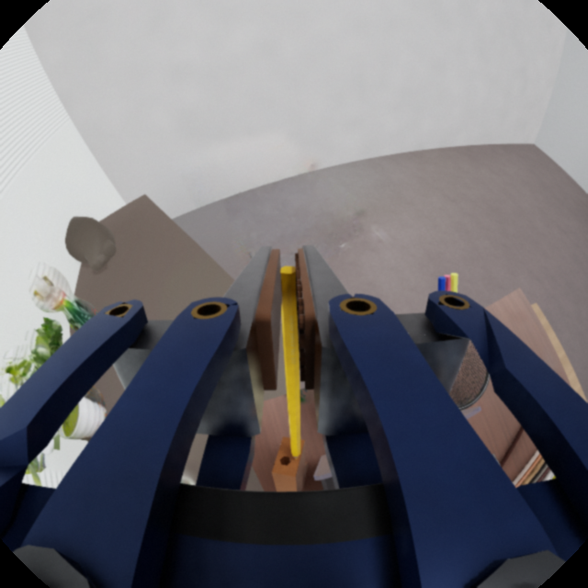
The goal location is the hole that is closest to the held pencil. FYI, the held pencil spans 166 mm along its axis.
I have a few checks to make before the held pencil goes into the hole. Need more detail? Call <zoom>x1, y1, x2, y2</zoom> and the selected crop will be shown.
<zoom>240, 420, 340, 520</zoom>
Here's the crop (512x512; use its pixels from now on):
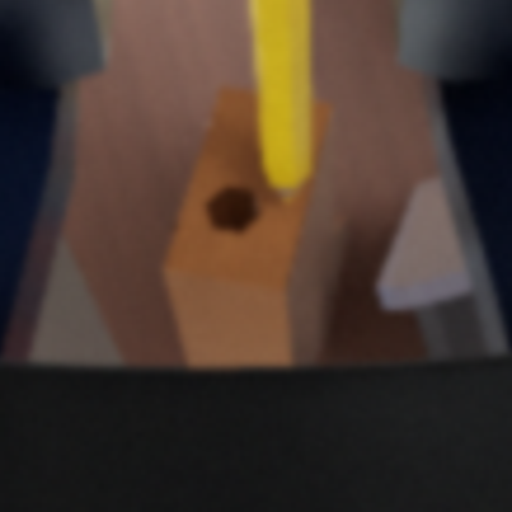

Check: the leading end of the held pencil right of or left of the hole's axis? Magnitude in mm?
right, 9.0 mm

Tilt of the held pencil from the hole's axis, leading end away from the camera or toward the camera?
away
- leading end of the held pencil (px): (289, 198)
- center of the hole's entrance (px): (233, 209)
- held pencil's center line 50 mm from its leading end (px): (281, 51)
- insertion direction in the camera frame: [0.04, 0.90, 0.44]
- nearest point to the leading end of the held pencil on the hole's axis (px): (232, 203)
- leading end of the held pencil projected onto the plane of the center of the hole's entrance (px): (289, 204)
